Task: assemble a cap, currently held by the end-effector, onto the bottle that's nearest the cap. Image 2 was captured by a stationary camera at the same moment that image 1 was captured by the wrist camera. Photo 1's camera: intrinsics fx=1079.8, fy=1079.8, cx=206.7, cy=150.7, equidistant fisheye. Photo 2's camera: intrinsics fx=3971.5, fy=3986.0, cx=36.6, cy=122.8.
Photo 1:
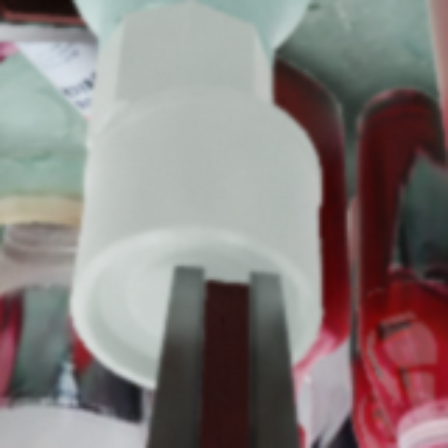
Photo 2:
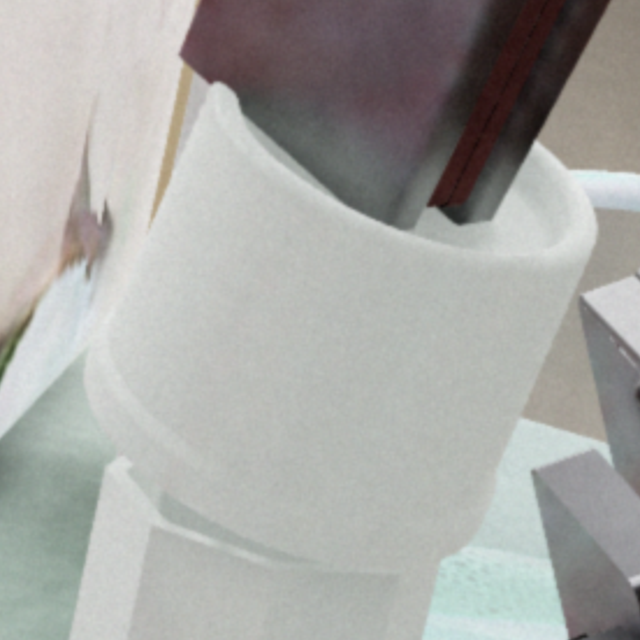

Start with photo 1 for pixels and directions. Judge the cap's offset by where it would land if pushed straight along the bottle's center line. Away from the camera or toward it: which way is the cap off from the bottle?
toward
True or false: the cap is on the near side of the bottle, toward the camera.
True
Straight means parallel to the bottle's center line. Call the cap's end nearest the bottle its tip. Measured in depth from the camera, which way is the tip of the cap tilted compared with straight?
Away from the camera
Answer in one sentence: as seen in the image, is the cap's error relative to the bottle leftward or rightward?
Its error is rightward.
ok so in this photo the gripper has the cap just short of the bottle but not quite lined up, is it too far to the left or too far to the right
too far to the right
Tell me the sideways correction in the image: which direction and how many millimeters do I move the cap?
Left, 3.4 mm
